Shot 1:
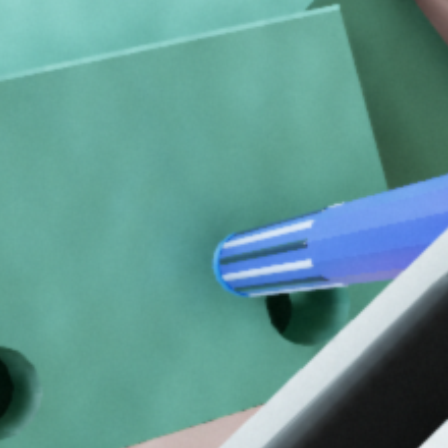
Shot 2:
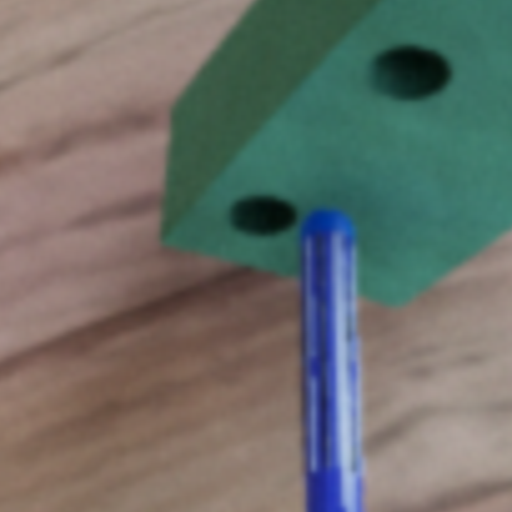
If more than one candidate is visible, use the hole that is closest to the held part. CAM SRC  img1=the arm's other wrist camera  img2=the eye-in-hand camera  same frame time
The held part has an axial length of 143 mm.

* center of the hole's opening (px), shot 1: [308, 302]
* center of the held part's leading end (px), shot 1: [242, 264]
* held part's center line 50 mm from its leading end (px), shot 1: [396, 234]
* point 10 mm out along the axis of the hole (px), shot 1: [338, 298]
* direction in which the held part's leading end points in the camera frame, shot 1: [-0.36, 0.04, 0.93]
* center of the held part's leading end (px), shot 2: [326, 219]
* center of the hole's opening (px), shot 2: [261, 216]
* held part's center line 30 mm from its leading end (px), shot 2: [331, 425]
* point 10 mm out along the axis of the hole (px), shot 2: [259, 280]
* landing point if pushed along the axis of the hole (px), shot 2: [326, 203]
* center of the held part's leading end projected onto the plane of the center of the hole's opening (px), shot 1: [235, 265]
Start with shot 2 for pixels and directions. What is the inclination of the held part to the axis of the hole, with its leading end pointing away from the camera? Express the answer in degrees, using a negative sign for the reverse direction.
2
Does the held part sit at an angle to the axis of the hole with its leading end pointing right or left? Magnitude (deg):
left, 1°
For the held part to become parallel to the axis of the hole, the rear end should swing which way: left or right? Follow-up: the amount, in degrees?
left, 1°
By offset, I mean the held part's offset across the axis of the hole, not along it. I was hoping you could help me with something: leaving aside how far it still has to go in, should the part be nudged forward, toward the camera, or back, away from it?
back
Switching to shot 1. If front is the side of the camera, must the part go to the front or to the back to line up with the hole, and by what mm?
To the back, 7.3 mm.
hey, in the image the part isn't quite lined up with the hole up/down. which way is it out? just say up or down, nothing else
up
